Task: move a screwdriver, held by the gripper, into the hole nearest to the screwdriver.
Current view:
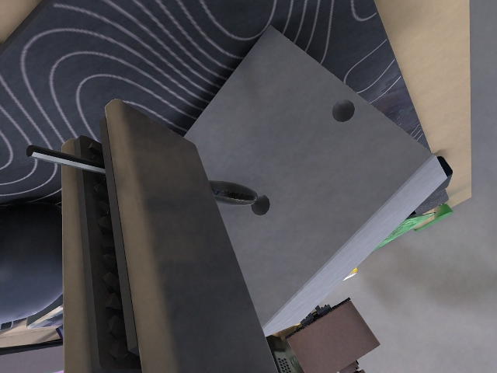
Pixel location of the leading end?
(251, 197)
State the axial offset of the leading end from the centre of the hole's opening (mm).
12.7
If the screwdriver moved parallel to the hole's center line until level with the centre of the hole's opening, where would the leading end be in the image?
(268, 201)
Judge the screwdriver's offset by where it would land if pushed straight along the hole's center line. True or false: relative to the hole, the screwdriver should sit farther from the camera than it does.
True
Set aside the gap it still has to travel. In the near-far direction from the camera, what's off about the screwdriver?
It's too near the camera.
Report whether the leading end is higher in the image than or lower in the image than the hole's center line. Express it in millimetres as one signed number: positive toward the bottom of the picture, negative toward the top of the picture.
-1.9
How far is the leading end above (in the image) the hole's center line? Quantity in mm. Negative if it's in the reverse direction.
1.9
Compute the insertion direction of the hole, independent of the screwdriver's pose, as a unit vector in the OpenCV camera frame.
[0.50, 0.13, 0.86]
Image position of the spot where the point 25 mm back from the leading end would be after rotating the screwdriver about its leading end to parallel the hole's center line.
(208, 188)
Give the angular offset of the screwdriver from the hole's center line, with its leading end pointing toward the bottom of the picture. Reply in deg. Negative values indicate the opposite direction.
-1
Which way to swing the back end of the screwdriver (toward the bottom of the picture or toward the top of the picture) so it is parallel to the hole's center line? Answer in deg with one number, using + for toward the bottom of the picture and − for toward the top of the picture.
-1
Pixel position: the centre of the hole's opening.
(260, 204)
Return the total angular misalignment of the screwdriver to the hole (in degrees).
1
